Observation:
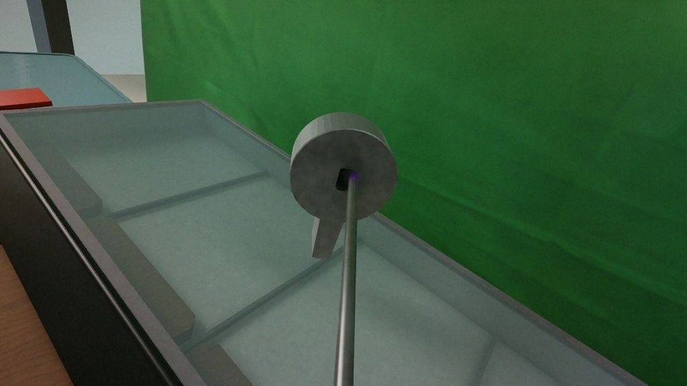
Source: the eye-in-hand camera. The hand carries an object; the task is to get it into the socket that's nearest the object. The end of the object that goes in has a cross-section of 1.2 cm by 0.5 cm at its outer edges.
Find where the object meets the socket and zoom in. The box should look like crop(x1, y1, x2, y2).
crop(300, 160, 400, 260)
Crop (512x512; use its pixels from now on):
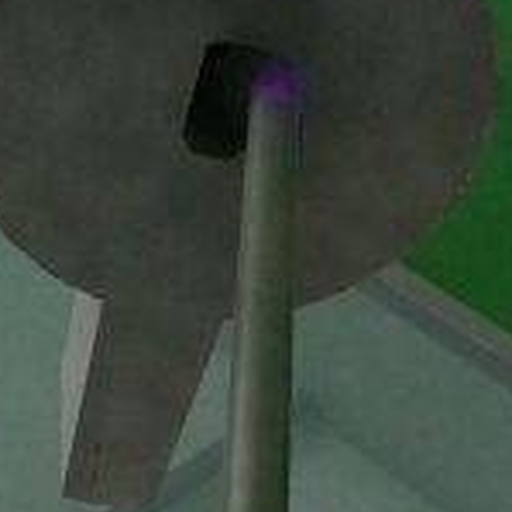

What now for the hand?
Swing the object's tail end 7° right and 2° to the far side, pivoting on its leading end. Twist it 20° clockwise, as seen from its tail end. Shift the object 5.7 mm left. Then slide it straight in.

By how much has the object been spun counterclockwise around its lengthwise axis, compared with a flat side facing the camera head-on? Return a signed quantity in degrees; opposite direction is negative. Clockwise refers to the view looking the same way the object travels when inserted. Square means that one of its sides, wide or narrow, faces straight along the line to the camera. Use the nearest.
7

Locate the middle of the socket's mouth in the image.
(226, 102)

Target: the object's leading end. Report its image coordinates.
(278, 101)

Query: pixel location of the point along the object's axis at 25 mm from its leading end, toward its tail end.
(273, 225)

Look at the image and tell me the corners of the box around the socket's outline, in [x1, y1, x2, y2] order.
[182, 41, 273, 159]

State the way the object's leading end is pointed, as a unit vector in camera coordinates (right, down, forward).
[0.05, -0.52, 0.85]

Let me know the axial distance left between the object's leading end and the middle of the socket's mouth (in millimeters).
2.2

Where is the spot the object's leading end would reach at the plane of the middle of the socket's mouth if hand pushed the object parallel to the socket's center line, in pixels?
(276, 91)

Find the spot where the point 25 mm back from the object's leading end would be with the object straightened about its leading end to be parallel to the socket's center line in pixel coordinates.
(305, 228)
